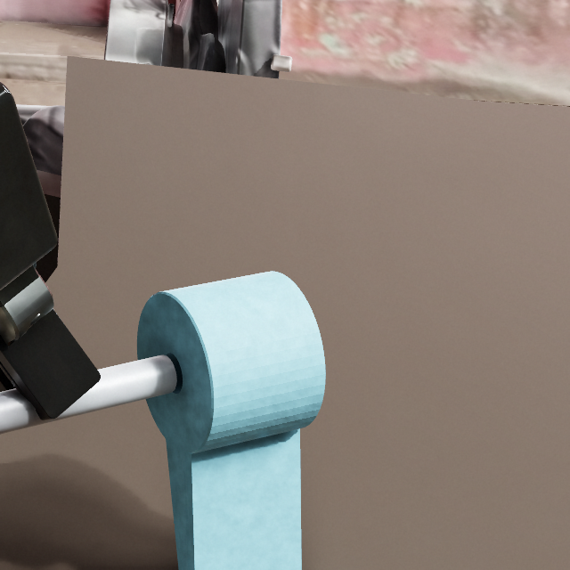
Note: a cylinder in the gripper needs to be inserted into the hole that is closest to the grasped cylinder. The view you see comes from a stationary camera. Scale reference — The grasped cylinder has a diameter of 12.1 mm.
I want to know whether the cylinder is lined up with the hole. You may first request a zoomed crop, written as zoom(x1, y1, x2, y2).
zoom(60, 300, 210, 450)
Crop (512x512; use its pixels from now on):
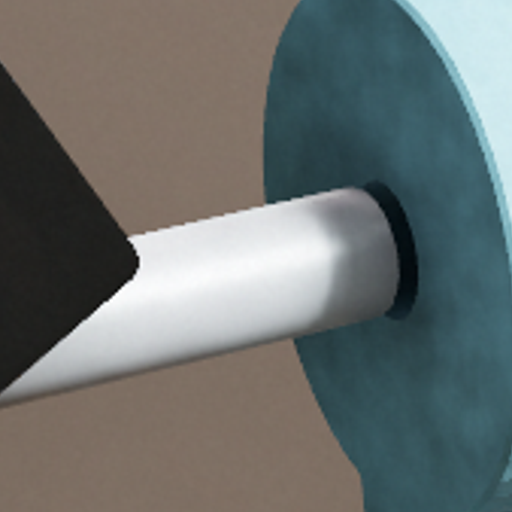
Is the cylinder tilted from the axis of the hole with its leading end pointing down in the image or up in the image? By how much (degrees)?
Up, 1°
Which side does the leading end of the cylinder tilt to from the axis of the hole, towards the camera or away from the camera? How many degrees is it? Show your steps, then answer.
Leading end at (365, 251)
20 mm back along its center line: (175, 296)
If it were straight, that would be at (167, 293)
The difference has a component of 6.5 px towards the camera
At about 4.39 px/mm, that's 6.5 / 4.39 = 1.5 mm
Its rear end leans asin(1.5 / 20) = 4° that way, so its leading end points away from the camera
Answer: Away, 4°
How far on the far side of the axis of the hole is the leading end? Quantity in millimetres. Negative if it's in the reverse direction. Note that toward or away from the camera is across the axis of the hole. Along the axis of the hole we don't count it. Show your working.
Leading end at (365, 251), hole at (385, 250)
Gap along the axis ≈ 2.1 mm
Pushed straight in, it lands at (386, 247)
Its miss has a component of 1.8 px towards the camera
Scale that way ≈ 4.62 px/mm
Offset = 1.8 / 4.62 = 0.4 mm
Answer: -0.4
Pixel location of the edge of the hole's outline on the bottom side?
(399, 320)
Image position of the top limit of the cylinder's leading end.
(350, 185)
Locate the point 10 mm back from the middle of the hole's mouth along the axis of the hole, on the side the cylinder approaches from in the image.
(287, 271)
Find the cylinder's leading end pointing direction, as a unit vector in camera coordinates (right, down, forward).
[0.82, -0.18, 0.54]
